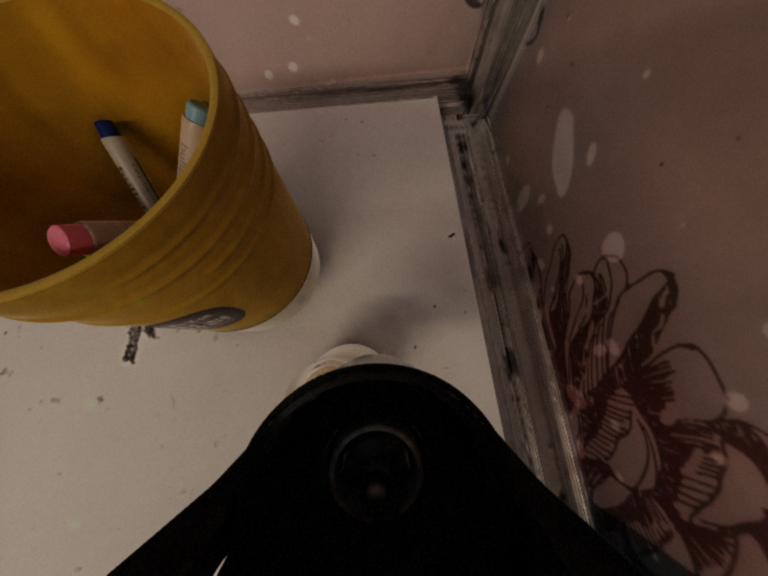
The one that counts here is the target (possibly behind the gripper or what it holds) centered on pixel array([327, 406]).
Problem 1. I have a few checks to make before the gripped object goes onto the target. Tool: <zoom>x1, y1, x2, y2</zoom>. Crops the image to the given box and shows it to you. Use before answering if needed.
<zoom>220, 216, 580, 576</zoom>
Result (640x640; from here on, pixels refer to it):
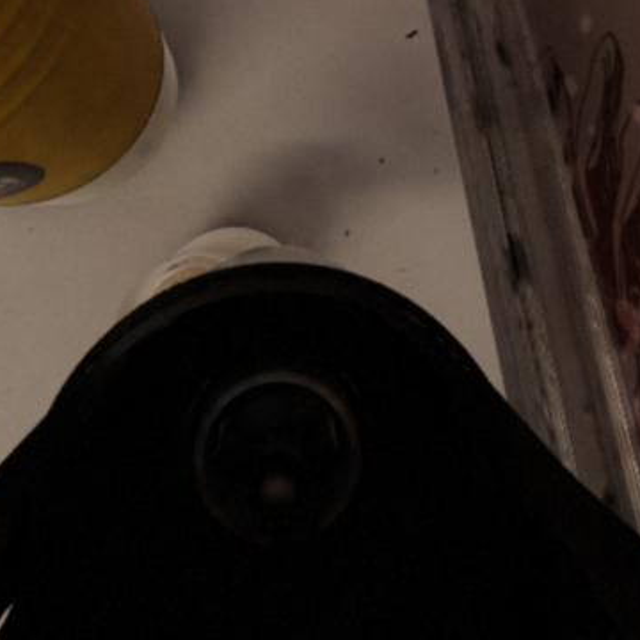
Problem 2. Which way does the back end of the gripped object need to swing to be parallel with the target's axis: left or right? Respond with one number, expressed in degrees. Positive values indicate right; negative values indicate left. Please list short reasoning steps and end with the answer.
Leading end at (277, 343)
50 mm back along its center line: (278, 498)
If it were straight, that would be at (264, 418)
The difference has a component of 14.2 px right
At about 7.55 px/mm, that's 14.2 / 7.55 = 1.9 mm
Its back end leans asin(1.9 / 50) = 2° that way, so its leading end points left
Final answer: -2
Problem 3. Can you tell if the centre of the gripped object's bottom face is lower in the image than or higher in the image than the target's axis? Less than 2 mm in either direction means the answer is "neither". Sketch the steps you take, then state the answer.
Leading end at (277, 343), target at (190, 338)
Gap along the axis ≈ 5.2 mm
Pushed straight on, it lands at (278, 339)
Its miss has a component of 0.6 px down in the image
Scale that way ≈ 4.32 px/mm
Offset = 0.6 / 4.32 = 0.1 mm
Final answer: neither
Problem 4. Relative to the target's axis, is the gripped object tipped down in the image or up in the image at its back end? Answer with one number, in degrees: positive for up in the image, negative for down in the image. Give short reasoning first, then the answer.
Leading end at (277, 343)
50 mm back along its center line: (278, 498)
If it were straight, that would be at (264, 418)
The difference has a component of 83.5 px down in the image
At about 8.7 px/mm, that's 83.5 / 8.7 = 9.6 mm
Its back end leans asin(9.6 / 50) = 11° that way, so its leading end points up in the image
Final answer: -11
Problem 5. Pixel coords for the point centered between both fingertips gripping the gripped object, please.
(281, 365)
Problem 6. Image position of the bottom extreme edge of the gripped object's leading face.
(276, 445)
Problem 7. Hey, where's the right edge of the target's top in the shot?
(271, 338)
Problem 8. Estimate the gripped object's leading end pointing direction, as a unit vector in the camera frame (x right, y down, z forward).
[-0.03, 0.06, 1.00]
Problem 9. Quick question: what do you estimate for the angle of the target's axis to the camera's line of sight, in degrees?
15°
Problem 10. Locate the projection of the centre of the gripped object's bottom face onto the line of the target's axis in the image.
(186, 342)
